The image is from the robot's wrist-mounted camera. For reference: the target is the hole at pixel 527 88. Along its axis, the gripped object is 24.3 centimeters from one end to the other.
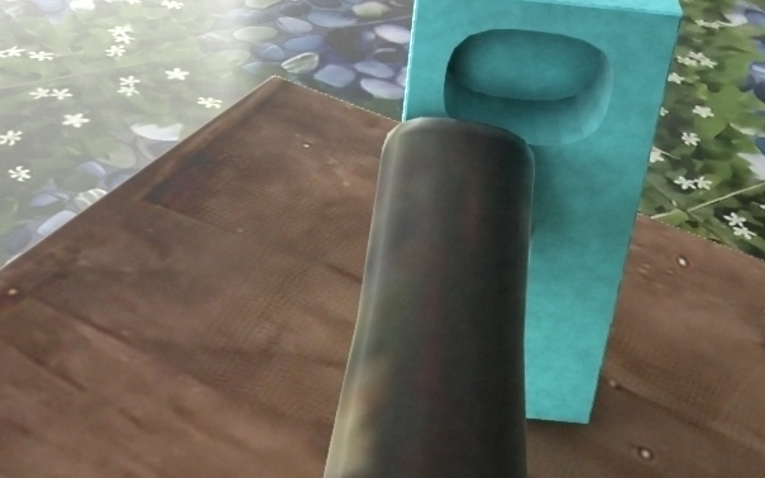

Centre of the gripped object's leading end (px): (457, 165)
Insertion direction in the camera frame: [0.03, -0.48, 0.88]
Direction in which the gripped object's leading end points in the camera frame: [0.08, -0.43, 0.90]
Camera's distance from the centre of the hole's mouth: 21.4 cm
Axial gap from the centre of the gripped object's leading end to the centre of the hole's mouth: 3 mm
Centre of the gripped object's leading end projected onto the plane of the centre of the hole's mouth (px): (457, 157)
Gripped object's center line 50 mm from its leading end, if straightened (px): (457, 347)
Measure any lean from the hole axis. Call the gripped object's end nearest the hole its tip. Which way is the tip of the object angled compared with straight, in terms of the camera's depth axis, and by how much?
Away from the camera, 3°
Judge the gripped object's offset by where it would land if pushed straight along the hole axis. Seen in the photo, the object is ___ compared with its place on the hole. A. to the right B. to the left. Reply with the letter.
B
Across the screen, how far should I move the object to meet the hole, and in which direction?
14 mm to the right
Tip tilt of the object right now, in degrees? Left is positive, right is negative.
-3°
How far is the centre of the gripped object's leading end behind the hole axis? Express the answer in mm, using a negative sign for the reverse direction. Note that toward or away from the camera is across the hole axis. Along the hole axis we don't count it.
14
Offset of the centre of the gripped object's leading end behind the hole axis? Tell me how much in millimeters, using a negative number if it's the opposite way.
14
